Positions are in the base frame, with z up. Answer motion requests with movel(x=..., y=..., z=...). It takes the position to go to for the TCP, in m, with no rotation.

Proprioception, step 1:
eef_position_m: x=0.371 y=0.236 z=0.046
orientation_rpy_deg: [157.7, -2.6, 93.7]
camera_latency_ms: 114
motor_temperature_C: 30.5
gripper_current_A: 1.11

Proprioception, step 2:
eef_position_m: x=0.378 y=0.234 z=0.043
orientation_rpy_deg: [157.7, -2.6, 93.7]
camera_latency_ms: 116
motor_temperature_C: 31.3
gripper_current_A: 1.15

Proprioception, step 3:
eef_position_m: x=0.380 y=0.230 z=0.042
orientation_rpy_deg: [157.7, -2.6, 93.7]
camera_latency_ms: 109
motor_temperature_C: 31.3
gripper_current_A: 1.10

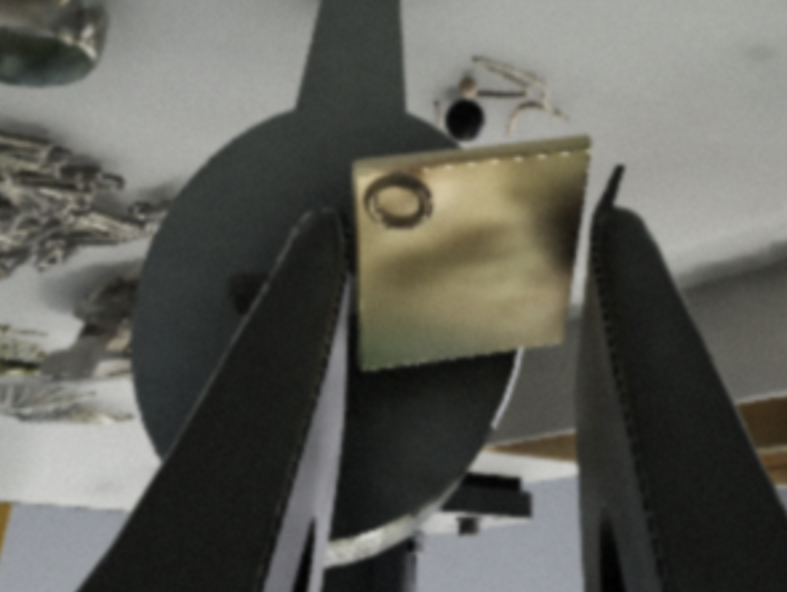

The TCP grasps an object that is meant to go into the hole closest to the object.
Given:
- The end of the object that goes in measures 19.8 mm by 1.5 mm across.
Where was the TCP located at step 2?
x=0.378 y=0.234 z=0.043
